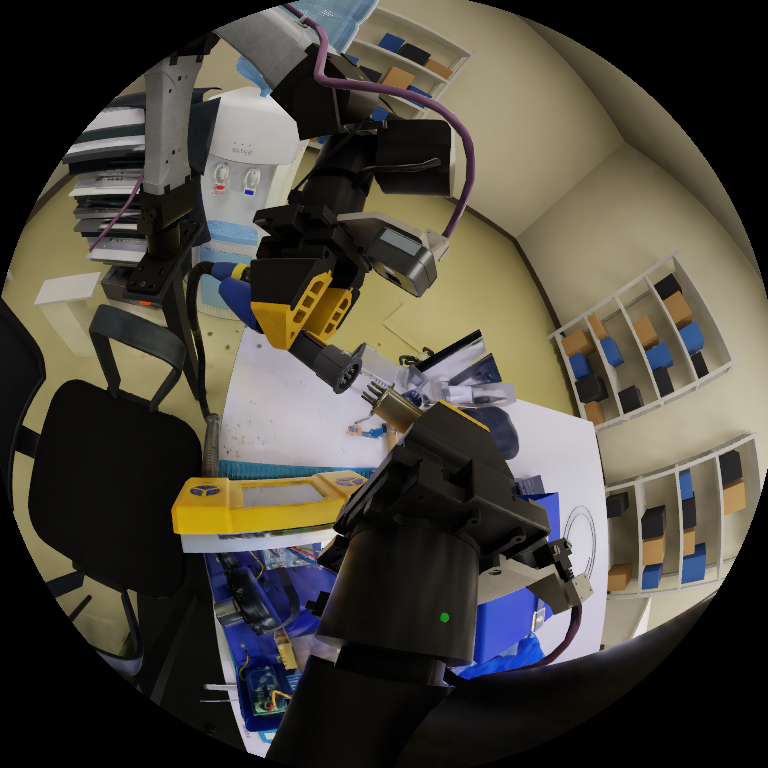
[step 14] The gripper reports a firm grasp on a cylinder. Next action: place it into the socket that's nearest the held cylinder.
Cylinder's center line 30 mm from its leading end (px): (401, 414)
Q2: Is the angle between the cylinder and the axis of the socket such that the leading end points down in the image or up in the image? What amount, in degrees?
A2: Up, 1°
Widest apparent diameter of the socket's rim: 30 px
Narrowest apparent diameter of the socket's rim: 10 px
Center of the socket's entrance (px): (349, 376)
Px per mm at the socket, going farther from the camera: 0.5
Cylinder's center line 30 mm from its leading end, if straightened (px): (401, 413)
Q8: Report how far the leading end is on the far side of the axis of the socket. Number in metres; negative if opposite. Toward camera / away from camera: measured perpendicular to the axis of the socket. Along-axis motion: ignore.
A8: 0.0019
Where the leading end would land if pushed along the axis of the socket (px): (350, 376)
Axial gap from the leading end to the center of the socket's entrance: 0.0147 m
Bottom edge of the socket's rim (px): (340, 389)
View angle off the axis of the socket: 70°
